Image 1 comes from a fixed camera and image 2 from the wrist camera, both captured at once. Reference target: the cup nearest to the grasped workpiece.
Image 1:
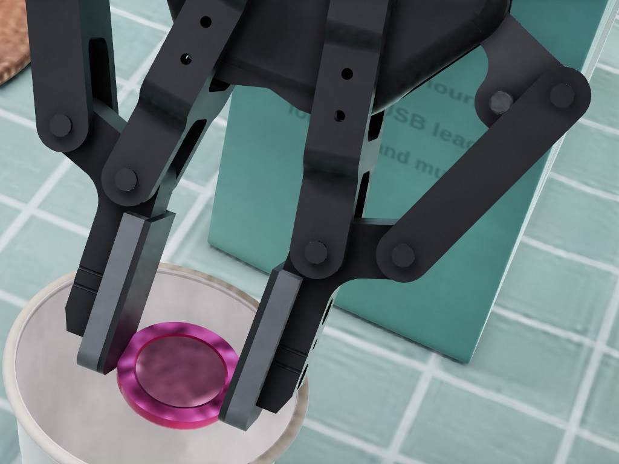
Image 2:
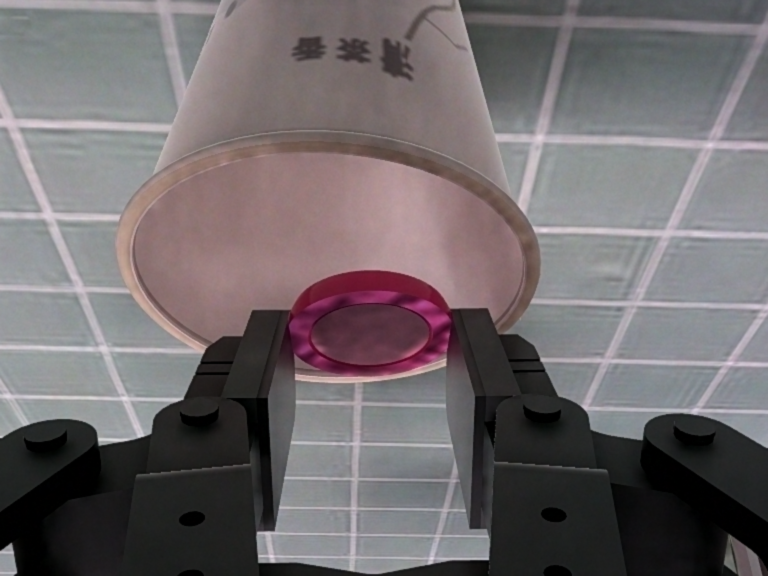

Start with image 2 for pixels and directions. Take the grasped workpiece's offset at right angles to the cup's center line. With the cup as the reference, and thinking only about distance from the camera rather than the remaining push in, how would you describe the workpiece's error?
Further from the camera than the target
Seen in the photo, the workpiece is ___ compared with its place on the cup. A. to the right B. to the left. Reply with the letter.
A
